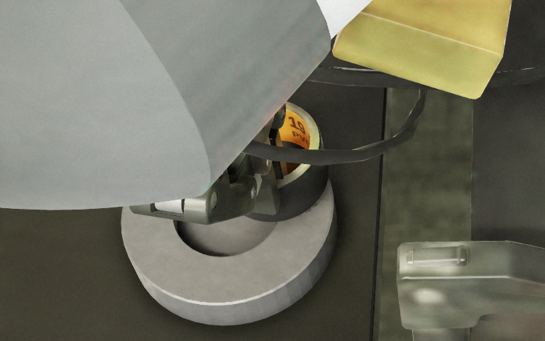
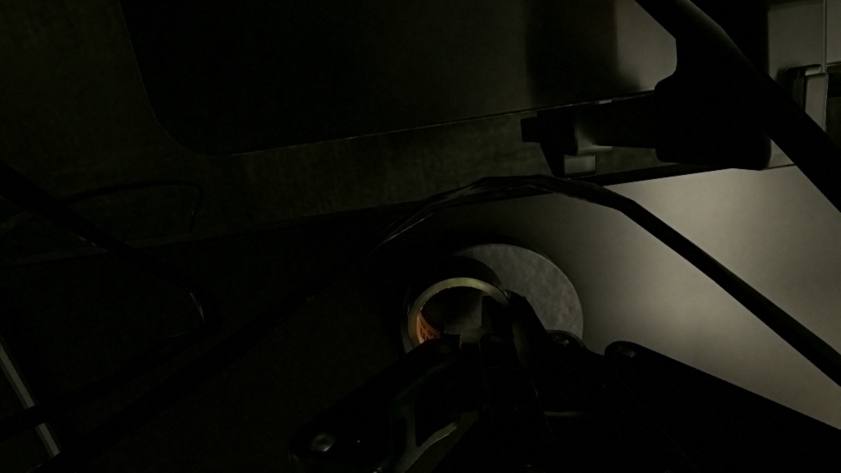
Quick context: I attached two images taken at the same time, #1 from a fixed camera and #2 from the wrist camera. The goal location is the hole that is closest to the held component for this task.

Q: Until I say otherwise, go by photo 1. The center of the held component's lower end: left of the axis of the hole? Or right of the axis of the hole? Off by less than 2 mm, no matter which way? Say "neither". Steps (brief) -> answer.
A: Leading end at (275, 176), hole at (226, 208)
Gap along the axis ≈ 1.5 mm
Pushed straight in, it lands at (275, 178)
Its miss has a component of 55.5 px right
Scale that way ≈ 2.31 px/mm
Offset = 55.5 / 2.31 = 24.0 mm
So: right
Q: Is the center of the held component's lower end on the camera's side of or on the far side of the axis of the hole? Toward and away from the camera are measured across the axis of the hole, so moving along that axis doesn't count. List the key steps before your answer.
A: Photo 1: leading end at (275, 176), hole at (226, 208)
Photo 2: leading end at (456, 300), hole at (491, 331)
Let g be the gap along the axis, d the offset away from photo 1's camera, and s the offset to the right in photo 1
s ≈ 24.1 mm
In photo 1 it looks 6.5 mm out along the axis: 0.56 g + 0.83 d - 0.04 s = 6.5
In photo 2 it looks -12.1 mm across the axis (right is positive): -0.98 d - 0.18 s = -12.1
Solving: g = 1.6 mm, d = 7.9 mm
So: far side
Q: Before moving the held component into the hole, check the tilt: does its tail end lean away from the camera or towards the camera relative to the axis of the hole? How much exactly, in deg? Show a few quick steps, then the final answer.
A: Leading end at (275, 176)
10 mm back along its center line: (271, 163)
If it were straight, that would be at (272, 163)
The difference has a component of 0.3 px away from the camera
At about 1.91 px/mm, that's 0.3 / 1.91 = 0.2 mm
Its tail end leans asin(0.2 / 10) = 1° that way, so its leading end points towards the camera
So: away, 1°
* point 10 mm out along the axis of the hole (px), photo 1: (222, 195)
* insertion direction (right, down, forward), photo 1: [0.14, 0.56, 0.82]
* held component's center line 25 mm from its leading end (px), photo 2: (459, 325)
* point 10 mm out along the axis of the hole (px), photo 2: (494, 341)
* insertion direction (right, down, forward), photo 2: [0.03, -0.25, 0.97]
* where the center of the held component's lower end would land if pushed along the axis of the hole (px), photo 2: (456, 299)
